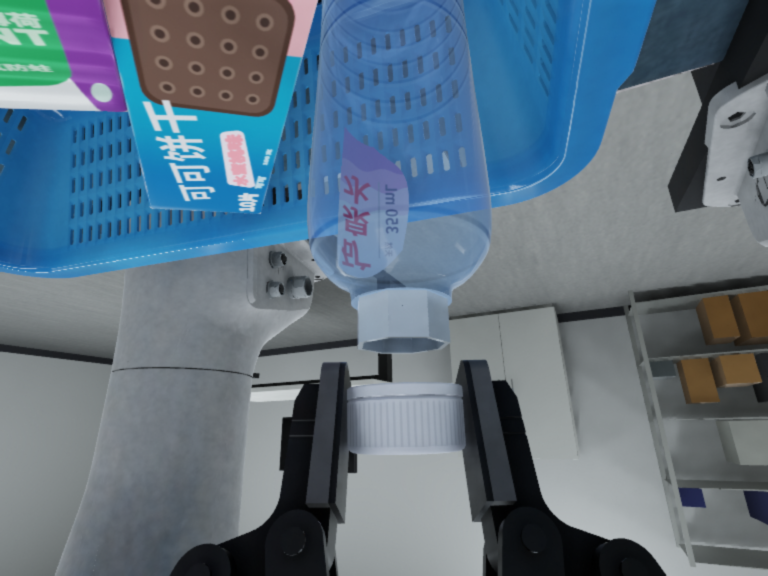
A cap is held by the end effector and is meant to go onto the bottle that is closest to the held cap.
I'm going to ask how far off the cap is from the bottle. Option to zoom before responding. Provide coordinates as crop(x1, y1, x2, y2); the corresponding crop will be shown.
crop(340, 300, 500, 460)
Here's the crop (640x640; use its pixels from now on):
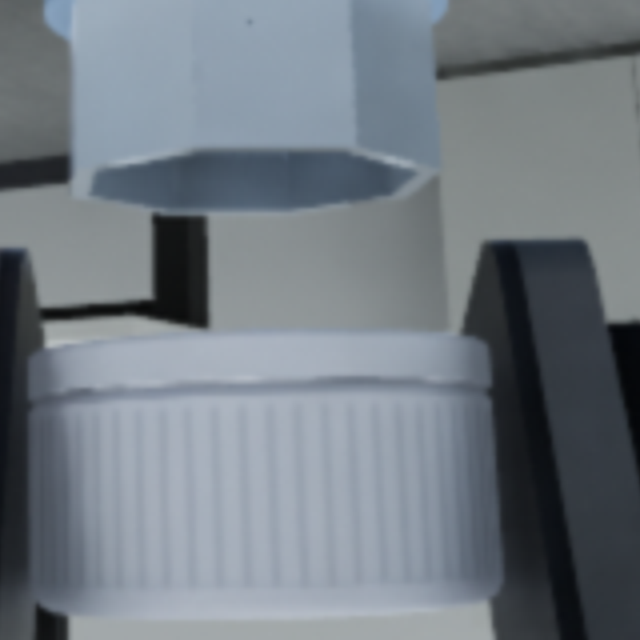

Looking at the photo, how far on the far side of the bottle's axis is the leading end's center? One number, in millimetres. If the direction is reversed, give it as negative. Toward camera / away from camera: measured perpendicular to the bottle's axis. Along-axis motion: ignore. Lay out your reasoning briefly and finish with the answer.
Leading end at x=256, y=351, bottle at x=251, y=184
Gap along the axis ≈ 11.4 mm
Pushed straight on, it lands at x=251, y=194
Its miss has a component of 9.9 px further from the camera
Scale that way ≈ 2.51 px/mm
Offset = 9.9 / 2.51 = 3.9 mm
Answer: 3.9

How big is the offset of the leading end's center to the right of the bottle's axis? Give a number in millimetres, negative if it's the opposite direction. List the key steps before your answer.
Leading end at x=256, y=351, bottle at x=251, y=184
Gap along the axis ≈ 11.4 mm
Pushed straight on, it lands at x=251, y=194
Its miss has a component of 0.0 px to the right
Scale that way ≈ 13.62 px/mm
Offset = 0.0 / 13.62 = 0.0 mm
Answer: 0.0
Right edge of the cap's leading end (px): x=486, y=345
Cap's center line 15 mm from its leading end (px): x=265, y=573
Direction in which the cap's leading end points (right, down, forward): [-0.02, -0.95, 0.32]
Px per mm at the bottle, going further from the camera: 2.6
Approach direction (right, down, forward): [-0.02, -0.95, 0.32]
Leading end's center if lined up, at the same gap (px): x=256, y=346
